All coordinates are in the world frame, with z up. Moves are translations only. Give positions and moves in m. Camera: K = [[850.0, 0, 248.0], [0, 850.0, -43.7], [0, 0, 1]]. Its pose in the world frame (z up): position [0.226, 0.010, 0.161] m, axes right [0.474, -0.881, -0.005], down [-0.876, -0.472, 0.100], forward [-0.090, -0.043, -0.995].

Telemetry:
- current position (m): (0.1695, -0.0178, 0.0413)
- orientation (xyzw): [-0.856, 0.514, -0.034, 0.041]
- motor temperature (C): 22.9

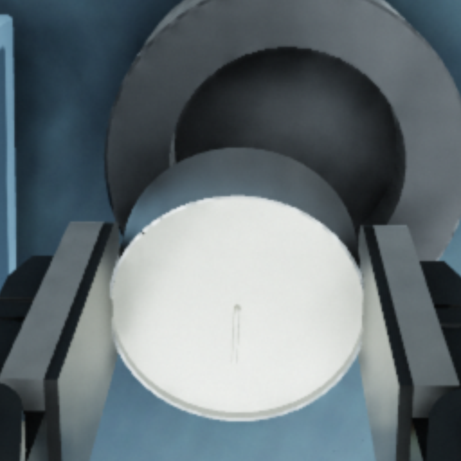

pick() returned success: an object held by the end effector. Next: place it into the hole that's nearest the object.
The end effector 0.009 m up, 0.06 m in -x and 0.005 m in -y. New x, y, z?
(0.1095, -0.0228, 0.0503)
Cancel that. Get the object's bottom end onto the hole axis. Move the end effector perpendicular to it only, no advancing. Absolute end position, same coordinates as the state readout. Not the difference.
(0.1846, -0.0187, 0.0413)
